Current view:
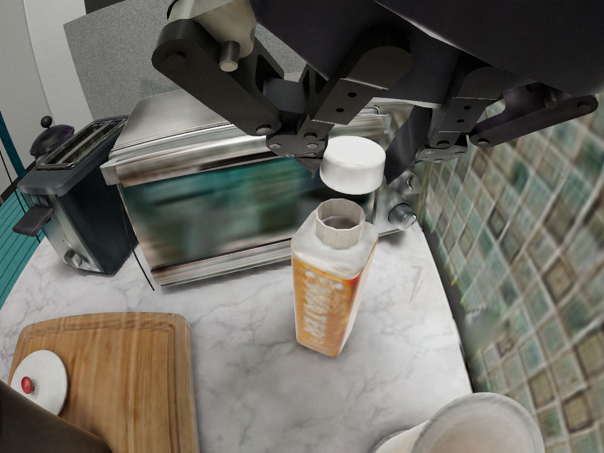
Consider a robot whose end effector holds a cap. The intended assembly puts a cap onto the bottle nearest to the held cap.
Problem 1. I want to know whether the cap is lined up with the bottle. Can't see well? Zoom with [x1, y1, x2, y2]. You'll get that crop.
[270, 100, 420, 250]
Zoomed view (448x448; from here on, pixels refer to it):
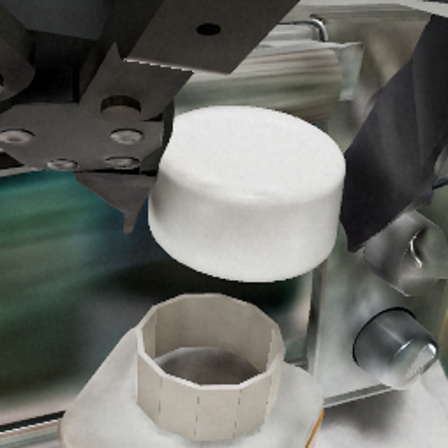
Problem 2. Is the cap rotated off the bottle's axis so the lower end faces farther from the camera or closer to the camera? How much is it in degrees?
0°
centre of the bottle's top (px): (210, 339)
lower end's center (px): (242, 227)
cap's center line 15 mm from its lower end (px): (249, 169)
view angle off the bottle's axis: 50°
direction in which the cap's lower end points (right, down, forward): [0.00, 0.73, 0.69]
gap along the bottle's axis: 32 mm
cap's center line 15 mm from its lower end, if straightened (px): (248, 169)
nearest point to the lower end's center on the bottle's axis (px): (221, 229)
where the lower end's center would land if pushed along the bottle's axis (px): (229, 336)
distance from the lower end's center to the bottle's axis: 5 mm
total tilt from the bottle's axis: 1°
